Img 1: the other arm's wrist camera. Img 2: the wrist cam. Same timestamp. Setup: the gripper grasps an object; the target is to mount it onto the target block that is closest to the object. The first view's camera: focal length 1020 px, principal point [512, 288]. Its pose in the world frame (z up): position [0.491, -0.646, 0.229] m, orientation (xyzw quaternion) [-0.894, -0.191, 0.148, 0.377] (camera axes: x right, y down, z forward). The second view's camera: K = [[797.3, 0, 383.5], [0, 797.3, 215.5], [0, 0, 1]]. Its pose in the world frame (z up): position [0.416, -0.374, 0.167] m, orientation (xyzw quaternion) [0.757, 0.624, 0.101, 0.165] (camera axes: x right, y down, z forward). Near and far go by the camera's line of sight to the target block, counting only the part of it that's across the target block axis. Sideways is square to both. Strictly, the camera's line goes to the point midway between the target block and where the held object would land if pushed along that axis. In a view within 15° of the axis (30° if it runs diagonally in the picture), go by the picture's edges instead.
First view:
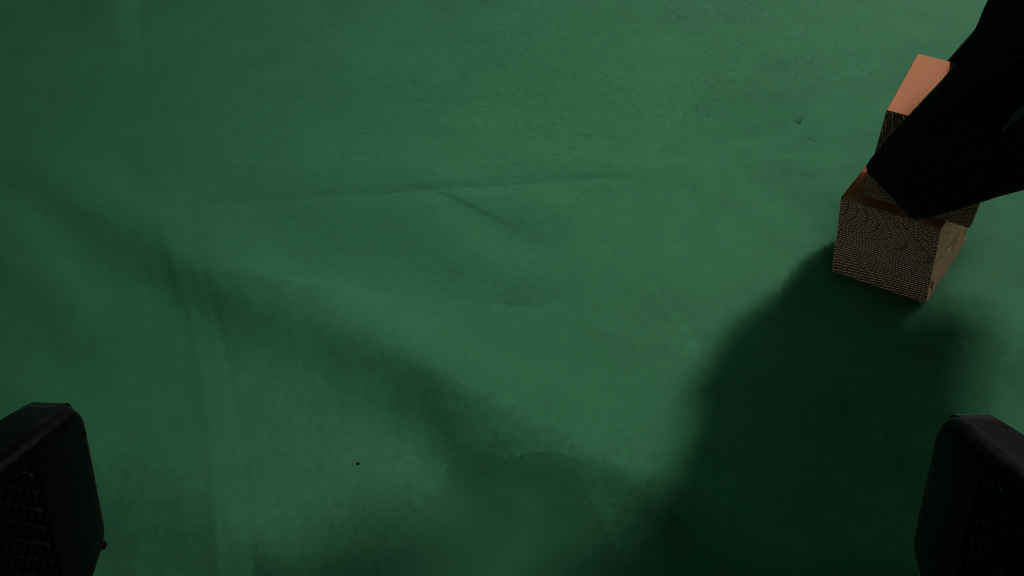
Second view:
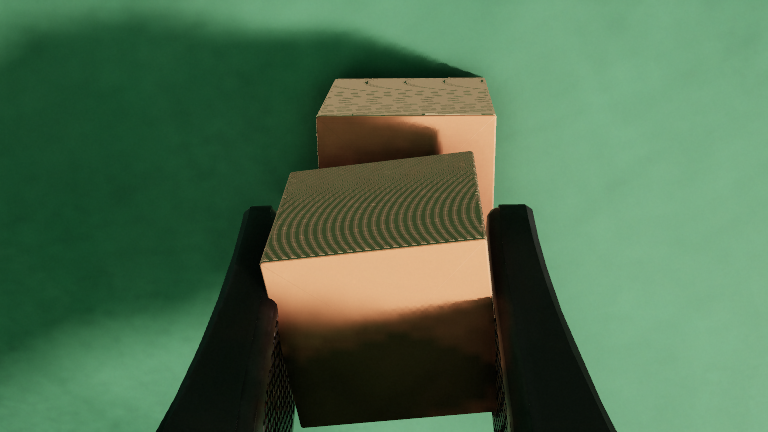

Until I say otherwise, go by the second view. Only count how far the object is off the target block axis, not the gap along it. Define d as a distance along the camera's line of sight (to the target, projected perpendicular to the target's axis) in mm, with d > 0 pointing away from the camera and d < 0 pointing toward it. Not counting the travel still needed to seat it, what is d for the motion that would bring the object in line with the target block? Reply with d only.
-6.0

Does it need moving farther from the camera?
No.

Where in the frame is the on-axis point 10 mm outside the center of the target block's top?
[404, 218]

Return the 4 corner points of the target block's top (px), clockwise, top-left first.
[314, 115], [497, 113], [492, 273], [323, 273]

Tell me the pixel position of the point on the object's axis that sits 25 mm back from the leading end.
[387, 322]

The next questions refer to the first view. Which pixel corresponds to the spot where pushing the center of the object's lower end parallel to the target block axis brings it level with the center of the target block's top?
[927, 193]

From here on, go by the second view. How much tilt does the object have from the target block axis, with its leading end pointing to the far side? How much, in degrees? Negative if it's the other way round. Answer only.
-6

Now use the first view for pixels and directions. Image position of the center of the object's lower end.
[929, 181]

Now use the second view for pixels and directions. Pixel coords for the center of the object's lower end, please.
[392, 238]

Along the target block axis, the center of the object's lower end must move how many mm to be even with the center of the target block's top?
4.6 mm

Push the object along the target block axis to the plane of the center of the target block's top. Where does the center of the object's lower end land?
[393, 227]

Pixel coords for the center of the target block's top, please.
[406, 197]

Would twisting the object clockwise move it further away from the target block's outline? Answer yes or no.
No

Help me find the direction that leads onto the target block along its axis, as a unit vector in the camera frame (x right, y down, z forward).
[0.05, -0.38, 0.92]

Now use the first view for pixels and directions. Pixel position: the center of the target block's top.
[910, 183]

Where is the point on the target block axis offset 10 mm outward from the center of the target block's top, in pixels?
[915, 156]
